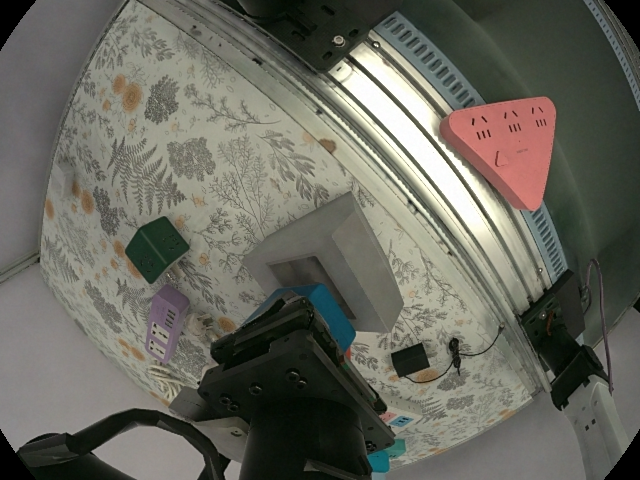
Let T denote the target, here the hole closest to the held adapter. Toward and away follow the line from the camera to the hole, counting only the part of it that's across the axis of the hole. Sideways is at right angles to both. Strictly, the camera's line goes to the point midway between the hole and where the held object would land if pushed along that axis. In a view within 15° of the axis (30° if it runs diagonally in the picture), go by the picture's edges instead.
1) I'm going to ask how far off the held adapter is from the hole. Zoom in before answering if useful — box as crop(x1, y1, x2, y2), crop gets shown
crop(240, 220, 400, 380)
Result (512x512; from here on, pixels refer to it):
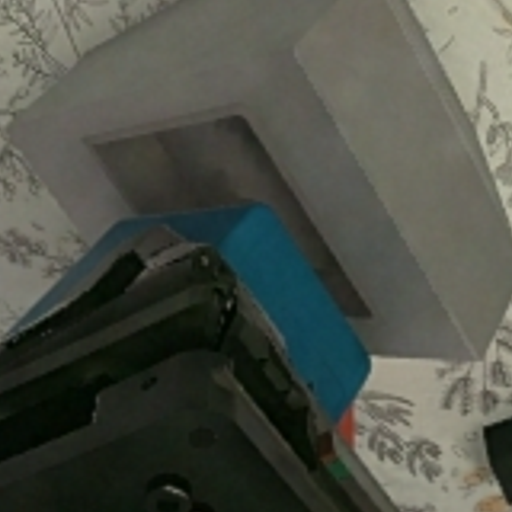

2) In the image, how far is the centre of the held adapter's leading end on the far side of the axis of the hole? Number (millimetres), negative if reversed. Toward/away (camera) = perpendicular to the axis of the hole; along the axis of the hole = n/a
14.3

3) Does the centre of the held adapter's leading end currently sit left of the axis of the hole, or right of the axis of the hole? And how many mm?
14.1 mm right

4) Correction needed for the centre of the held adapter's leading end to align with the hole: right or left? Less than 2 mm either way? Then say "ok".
left

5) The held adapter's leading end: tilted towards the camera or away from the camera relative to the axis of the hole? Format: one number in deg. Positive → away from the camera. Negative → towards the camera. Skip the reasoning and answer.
1.4

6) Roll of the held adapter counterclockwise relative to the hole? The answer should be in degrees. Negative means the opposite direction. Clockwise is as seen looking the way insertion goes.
1.1

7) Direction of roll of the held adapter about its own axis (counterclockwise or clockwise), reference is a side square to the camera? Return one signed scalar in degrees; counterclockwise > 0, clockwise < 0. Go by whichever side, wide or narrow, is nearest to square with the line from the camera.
-31.4
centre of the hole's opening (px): (225, 229)
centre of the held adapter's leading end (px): (247, 286)
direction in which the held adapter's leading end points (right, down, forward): [0.53, -0.53, 0.67]
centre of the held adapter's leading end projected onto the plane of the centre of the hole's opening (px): (250, 282)
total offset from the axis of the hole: 20.1 mm
